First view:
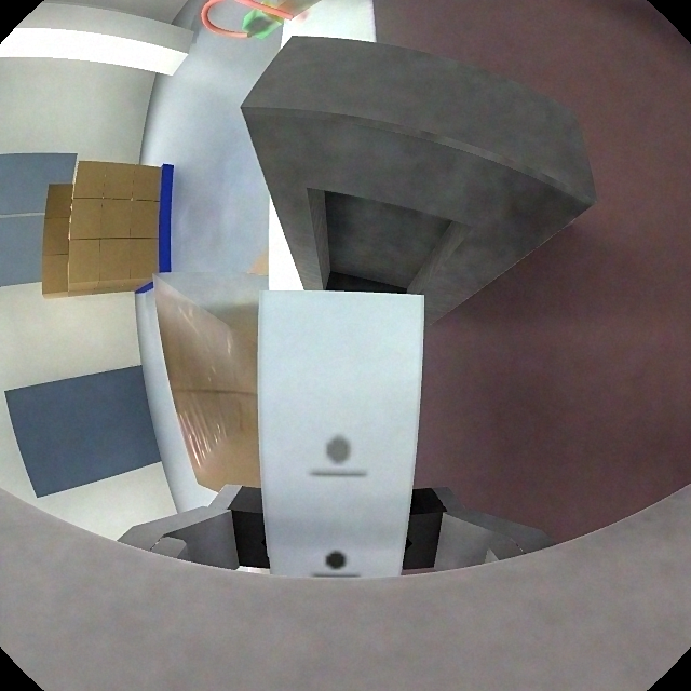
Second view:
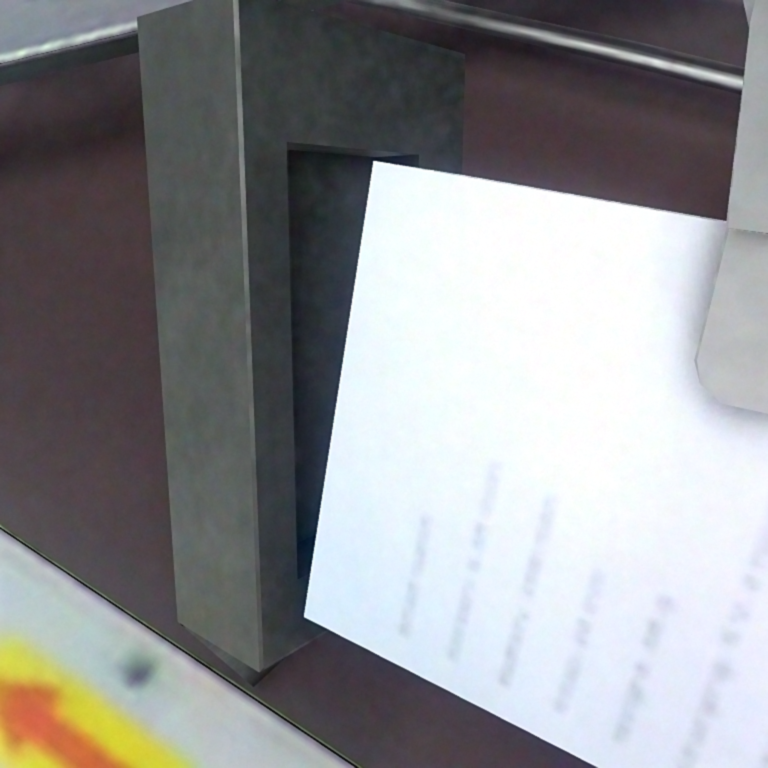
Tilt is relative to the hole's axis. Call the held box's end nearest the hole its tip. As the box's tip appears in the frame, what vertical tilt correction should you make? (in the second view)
Tip tilted down
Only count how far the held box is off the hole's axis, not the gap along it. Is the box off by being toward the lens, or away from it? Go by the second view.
Toward the lens, 7 mm.
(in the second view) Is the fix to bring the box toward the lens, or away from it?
Away from the lens, 7 mm.
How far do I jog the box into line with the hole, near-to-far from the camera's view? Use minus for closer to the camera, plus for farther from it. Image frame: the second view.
+7 mm
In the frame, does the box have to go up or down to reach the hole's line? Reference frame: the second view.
It has to go up in the frame.
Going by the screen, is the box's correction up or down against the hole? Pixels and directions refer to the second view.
The correction is up on the screen.
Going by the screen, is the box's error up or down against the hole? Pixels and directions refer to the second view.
The error is down on the screen.
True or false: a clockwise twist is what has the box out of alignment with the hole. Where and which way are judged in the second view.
True
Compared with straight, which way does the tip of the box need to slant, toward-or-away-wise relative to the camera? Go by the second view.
Away from the camera
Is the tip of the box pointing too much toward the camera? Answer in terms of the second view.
Yes
